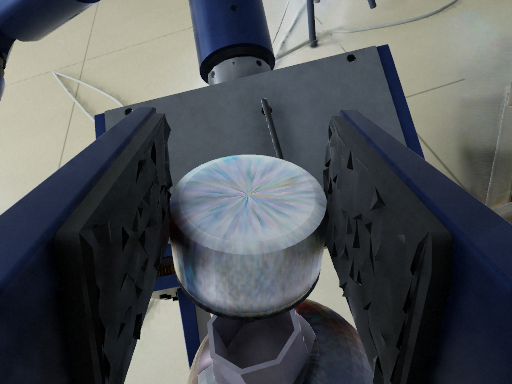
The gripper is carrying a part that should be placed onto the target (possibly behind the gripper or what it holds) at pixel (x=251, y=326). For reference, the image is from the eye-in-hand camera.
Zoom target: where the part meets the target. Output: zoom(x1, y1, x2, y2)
zoom(70, 94, 360, 384)
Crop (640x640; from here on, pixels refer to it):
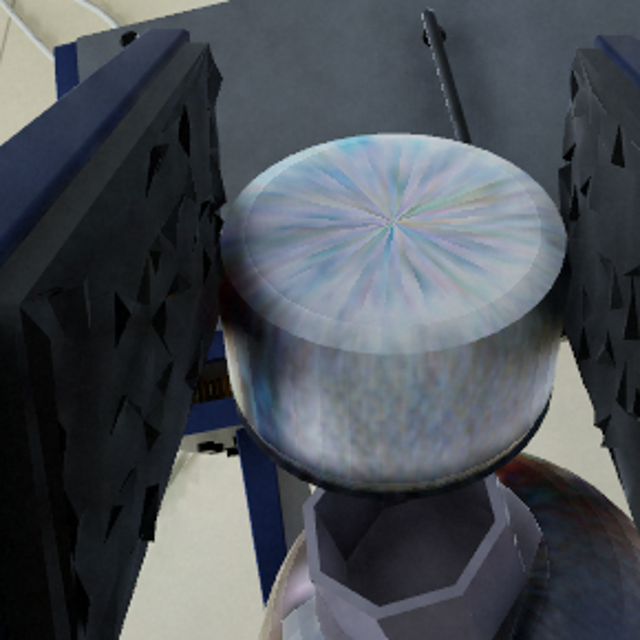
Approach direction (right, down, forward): [0.23, 0.72, 0.66]
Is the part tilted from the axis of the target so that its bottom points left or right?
Left
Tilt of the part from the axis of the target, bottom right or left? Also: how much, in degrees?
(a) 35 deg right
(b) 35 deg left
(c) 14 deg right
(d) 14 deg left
d
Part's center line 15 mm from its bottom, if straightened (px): (352, 262)
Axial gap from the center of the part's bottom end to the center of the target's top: 31 mm
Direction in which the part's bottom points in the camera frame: [0.00, 0.78, 0.62]
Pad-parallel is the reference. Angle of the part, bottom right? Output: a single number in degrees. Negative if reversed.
+1
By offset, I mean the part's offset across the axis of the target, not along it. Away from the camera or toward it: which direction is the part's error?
Toward the camera.
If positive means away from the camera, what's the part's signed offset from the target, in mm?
-4 mm
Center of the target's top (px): (400, 512)
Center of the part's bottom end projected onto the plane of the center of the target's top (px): (453, 520)
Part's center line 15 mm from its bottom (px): (391, 250)
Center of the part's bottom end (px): (392, 364)
